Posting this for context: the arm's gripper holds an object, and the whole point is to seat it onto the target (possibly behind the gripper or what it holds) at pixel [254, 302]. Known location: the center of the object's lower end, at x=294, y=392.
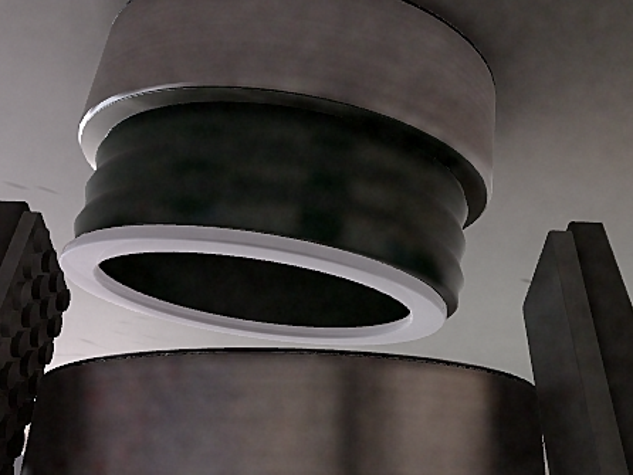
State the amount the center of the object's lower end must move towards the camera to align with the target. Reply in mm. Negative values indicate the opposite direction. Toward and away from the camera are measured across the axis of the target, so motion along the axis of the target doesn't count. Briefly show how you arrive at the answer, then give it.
Leading end at x=294, y=392, target at x=254, y=302
Gap along the axis ≈ 12.4 mm
Pushed straight on, it lands at x=308, y=304
Its miss has a component of 5.9 px towards the camera
Scale that way ≈ 1.49 px/mm
Offset = 5.9 / 1.49 = 4.0 mm
Answer: -4.0
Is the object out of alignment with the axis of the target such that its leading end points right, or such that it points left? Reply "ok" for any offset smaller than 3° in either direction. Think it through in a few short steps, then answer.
Leading end at x=294, y=392
10 mm back along its center line: x=290, y=471
If it were straight, that would be at x=283, y=470
The difference has a component of 7.3 px right
At about 7.35 px/mm, that's 7.3 / 7.35 = 1.0 mm
Its rear end leans asin(1.0 / 10) = 6° that way, so its leading end points left
Answer: Left
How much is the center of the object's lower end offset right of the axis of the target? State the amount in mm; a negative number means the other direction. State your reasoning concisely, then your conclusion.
Leading end at x=294, y=392, target at x=254, y=302
Gap along the axis ≈ 12.4 mm
Pushed straight on, it lands at x=308, y=304
Its miss has a component of 52.8 px right
Scale that way ≈ 6.59 px/mm
Offset = 52.8 / 6.59 = 8.0 mm
Answer: 8.0
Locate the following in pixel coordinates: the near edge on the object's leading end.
x=312, y=347
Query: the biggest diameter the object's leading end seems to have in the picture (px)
495
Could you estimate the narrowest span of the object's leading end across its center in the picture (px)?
73
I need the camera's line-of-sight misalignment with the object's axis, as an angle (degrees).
82
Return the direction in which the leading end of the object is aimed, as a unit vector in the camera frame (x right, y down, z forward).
[0.01, -0.86, 0.50]
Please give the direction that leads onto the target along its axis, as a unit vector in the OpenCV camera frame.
[0.11, -0.86, 0.50]
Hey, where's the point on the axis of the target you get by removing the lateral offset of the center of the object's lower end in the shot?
x=239, y=388
